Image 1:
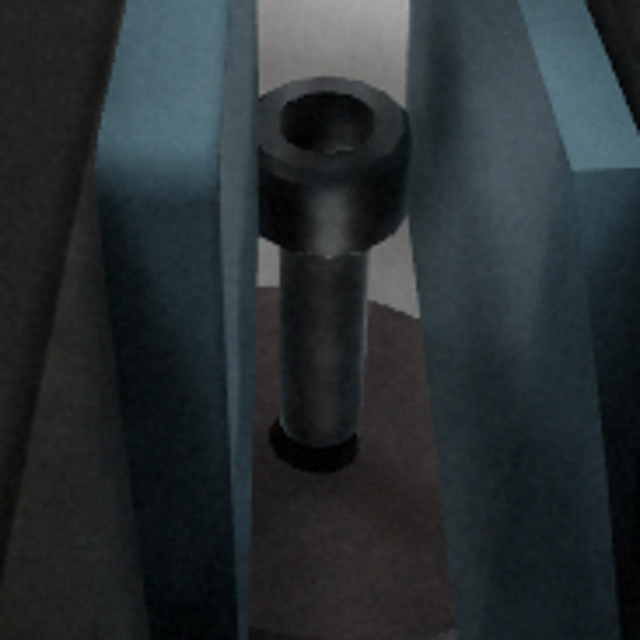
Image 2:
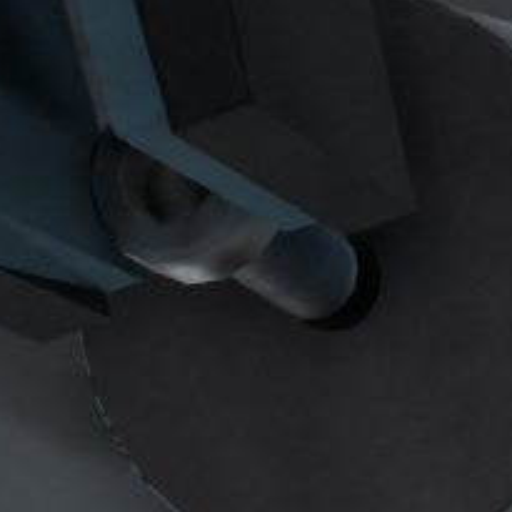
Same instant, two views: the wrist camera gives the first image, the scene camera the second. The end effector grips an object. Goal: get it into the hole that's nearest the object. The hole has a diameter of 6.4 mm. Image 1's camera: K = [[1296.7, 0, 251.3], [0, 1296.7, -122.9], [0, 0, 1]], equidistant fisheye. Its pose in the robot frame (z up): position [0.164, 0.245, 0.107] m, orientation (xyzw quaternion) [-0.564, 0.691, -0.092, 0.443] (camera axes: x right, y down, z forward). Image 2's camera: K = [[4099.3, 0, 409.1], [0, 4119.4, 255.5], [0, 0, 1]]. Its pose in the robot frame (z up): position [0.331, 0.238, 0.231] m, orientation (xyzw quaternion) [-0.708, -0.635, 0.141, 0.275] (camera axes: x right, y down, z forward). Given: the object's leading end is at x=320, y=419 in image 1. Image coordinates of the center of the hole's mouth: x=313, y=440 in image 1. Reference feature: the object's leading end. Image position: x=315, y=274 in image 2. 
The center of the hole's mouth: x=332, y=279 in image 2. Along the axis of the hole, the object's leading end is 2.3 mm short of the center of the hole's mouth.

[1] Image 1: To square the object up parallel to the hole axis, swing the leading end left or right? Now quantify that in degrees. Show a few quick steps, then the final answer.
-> Leading end at x=320, y=419
20 mm back along its center line: x=325, y=202
If it were straight, that would be at x=378, y=182
The difference has a component of 46.4 px left
At about 17.06 px/mm, that's 46.4 / 17.06 = 2.7 mm
Its back end leans asin(2.7 / 20) = 8° that way, so its leading end points right
Answer: Left, 8°
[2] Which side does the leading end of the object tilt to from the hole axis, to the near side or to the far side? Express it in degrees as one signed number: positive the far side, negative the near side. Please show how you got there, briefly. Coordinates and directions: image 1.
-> If it were straight, the object would be seen about 47° from end-on
It's seen about 39° from end-on
Its back end leans 47 - 39 = 8° to the near side, so its leading end points to the far side
Answer: 8
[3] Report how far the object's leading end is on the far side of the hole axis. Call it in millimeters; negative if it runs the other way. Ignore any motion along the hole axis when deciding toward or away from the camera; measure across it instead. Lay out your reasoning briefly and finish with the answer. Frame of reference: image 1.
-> Image 1: leading end at x=320, y=419, hole at x=313, y=440
Image 2: leading end at x=315, y=274, hole at x=332, y=279
Let g be the gap along the axis, d the offset away from image 1's camera, and s the offset to the right in image 1
s ≈ 0.1 mm
In image 1 it looks 1.5 mm out along the axis: 0.71 g + 0.7 d = 1.5
In image 2 it looks -0.1 mm across the axis (down is positive): 0.97 d + 0.26 s = -0.1
Solving: g = 2.2 mm, d = -0.1 mm
Answer: -0.1
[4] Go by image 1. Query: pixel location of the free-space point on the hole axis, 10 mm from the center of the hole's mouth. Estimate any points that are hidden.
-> x=340, y=334
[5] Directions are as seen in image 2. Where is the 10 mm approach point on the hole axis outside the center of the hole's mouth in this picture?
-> x=260, y=270
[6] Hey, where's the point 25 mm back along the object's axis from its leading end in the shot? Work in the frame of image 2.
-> x=173, y=176
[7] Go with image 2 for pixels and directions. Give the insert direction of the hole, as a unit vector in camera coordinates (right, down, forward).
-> [0.40, 0.05, 0.92]
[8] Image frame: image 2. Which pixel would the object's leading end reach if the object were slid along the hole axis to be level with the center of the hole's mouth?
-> x=331, y=276
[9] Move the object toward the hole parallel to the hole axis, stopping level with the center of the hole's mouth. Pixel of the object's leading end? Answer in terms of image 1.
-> x=314, y=442
